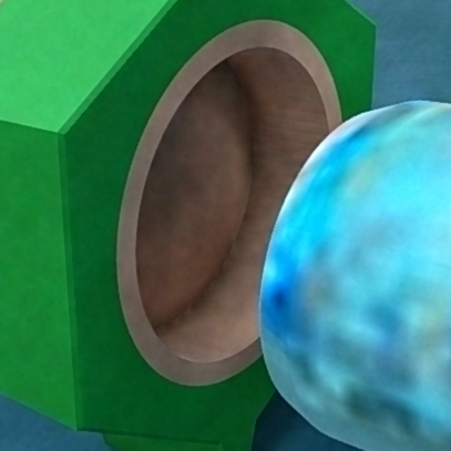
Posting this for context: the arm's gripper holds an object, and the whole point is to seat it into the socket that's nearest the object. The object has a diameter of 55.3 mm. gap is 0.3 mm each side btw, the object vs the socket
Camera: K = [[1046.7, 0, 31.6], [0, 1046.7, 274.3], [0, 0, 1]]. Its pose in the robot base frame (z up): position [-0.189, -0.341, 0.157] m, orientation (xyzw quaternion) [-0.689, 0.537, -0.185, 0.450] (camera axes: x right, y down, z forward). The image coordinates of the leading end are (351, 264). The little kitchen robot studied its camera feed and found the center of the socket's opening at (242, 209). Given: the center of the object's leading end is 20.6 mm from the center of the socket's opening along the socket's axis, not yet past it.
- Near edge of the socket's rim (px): (145, 182)

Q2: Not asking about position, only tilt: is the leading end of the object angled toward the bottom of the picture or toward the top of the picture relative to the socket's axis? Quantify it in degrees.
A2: Down, 1°
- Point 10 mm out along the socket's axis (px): (290, 221)

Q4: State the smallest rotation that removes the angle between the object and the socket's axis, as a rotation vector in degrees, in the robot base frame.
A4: [2, -1, 1]

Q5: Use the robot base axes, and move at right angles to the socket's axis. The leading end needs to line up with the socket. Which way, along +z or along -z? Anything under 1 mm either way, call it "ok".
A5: +z
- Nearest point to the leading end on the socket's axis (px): (346, 235)

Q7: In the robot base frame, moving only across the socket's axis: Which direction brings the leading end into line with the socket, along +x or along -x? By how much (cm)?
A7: -x, 0.05 cm

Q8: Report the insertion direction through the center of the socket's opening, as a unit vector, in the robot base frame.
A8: [0.41, 0.91, 0.00]

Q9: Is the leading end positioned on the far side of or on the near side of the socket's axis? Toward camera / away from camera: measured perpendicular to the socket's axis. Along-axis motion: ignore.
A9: Far side

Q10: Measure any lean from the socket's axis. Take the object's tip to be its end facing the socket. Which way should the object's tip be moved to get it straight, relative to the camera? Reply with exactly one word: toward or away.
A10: toward

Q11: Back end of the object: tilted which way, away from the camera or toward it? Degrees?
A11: Toward the camera, 2°
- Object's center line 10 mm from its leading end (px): (407, 278)
